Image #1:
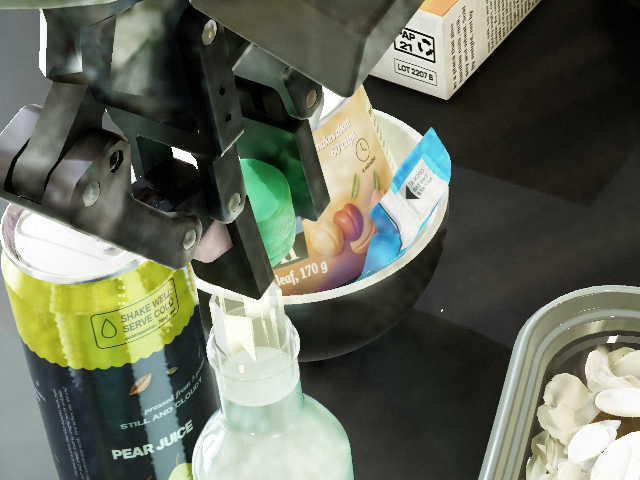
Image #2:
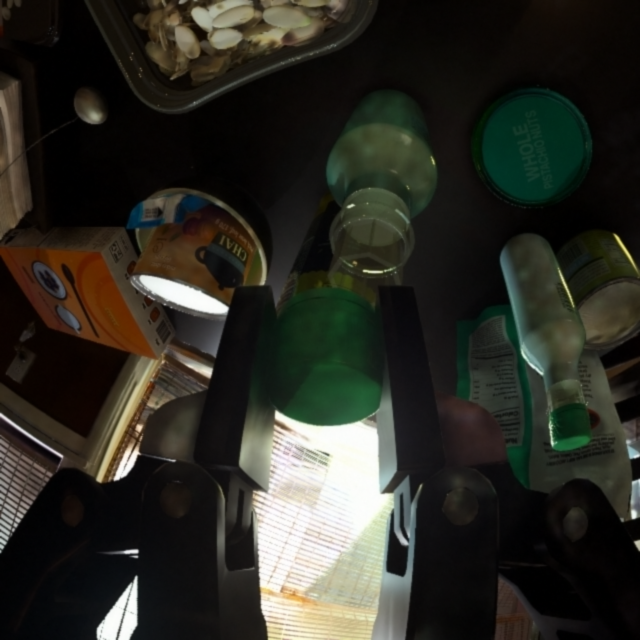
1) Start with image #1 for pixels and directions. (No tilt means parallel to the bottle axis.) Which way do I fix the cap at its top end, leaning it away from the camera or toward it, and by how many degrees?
Away from the camera, 12°
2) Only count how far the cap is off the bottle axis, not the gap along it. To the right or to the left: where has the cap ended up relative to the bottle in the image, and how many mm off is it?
To the right, 4.2 mm
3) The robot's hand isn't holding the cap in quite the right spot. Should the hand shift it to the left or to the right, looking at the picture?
It should shift it to the left.
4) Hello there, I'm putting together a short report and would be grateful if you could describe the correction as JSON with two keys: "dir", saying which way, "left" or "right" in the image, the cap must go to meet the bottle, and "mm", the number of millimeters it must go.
{"dir": "left", "mm": 4.2}
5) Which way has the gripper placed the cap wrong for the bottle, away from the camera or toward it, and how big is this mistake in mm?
Away from the camera, 5.0 mm.
